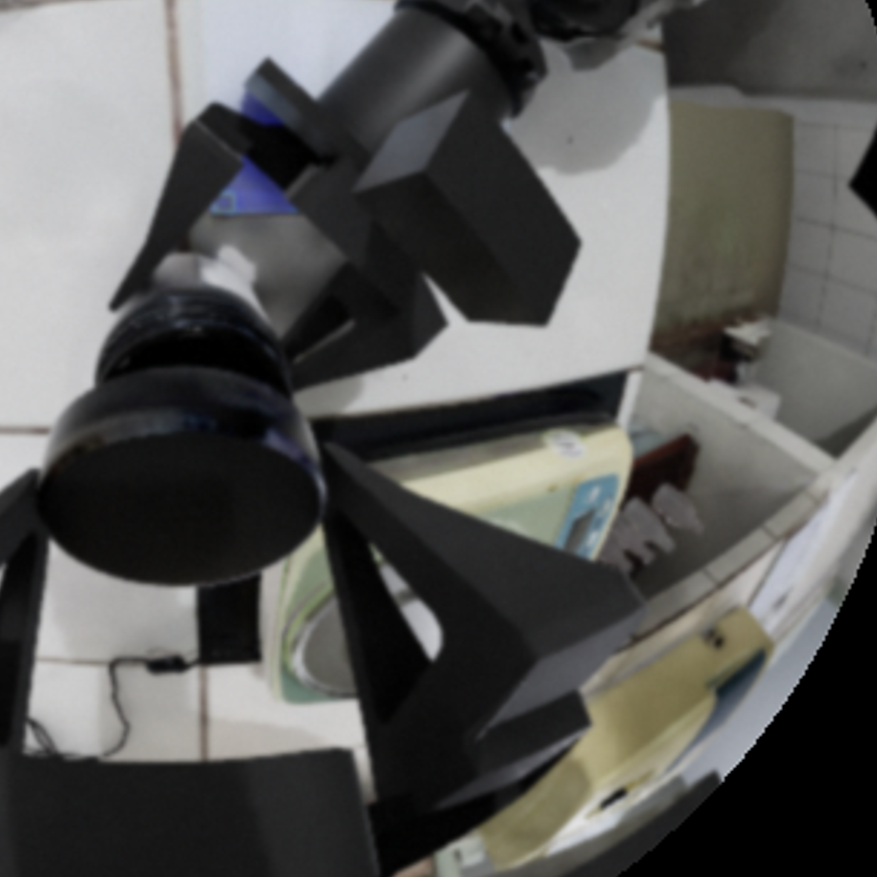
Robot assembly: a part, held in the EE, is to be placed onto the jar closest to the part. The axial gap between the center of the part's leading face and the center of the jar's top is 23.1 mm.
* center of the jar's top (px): (193, 424)
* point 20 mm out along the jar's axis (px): (195, 463)
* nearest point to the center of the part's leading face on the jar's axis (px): (195, 470)
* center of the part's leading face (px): (181, 468)
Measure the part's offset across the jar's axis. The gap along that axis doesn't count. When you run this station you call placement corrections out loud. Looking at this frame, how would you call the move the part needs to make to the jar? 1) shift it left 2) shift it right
2
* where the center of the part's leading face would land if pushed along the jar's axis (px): (181, 422)
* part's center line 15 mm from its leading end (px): (182, 519)
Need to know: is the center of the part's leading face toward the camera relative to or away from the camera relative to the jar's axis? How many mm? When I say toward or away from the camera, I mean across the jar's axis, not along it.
toward, 0.6 mm
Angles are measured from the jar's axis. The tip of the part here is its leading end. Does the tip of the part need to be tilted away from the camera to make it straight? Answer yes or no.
yes
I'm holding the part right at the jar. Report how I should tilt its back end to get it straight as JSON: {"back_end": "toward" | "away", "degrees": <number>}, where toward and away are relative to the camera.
{"back_end": "toward", "degrees": 15}
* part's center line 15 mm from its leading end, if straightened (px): (180, 507)
